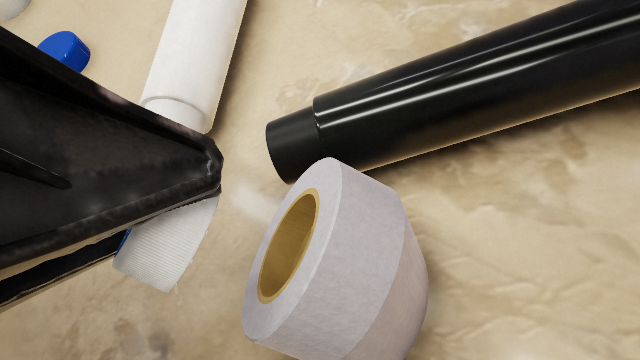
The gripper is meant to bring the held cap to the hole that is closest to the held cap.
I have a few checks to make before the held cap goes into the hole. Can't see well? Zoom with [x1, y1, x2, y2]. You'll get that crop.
[70, 50, 380, 360]
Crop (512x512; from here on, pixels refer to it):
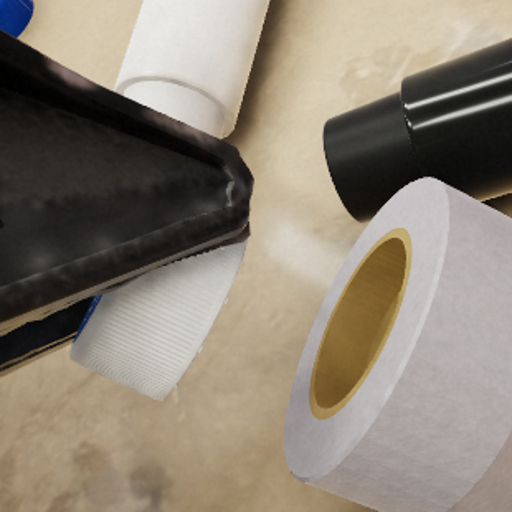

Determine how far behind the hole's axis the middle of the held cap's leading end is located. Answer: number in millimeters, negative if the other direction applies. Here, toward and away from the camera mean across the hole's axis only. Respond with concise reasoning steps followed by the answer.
Leading end at (204, 311), hole at (358, 320)
Gap along the axis ≈ 24.6 mm
Pushed straight in, it lands at (341, 370)
Its miss has a component of 5.0 px toward the viewer
Scale that way ≈ 1.77 px/mm
Offset = 5.0 / 1.77 = 2.8 mm
So: -2.8

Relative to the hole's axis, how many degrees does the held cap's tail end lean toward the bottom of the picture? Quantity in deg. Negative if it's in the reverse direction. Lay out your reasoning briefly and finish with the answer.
Leading end at (204, 311)
10 mm back along its center line: (145, 283)
If it were straight, that would be at (144, 285)
The difference has a component of 2.2 px toward the top of the picture
At about 6.63 px/mm, that's 2.2 / 6.63 = 0.3 mm
Its tail end leans asin(0.3 / 10) = 2° that way, so its leading end points toward the bottom of the picture
So: -2

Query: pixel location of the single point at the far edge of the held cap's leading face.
(193, 303)

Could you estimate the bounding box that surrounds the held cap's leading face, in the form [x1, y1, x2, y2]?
[158, 226, 251, 401]

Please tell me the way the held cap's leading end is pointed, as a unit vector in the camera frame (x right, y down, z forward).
[0.84, 0.46, 0.30]

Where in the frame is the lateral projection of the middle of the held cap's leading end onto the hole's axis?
(225, 260)
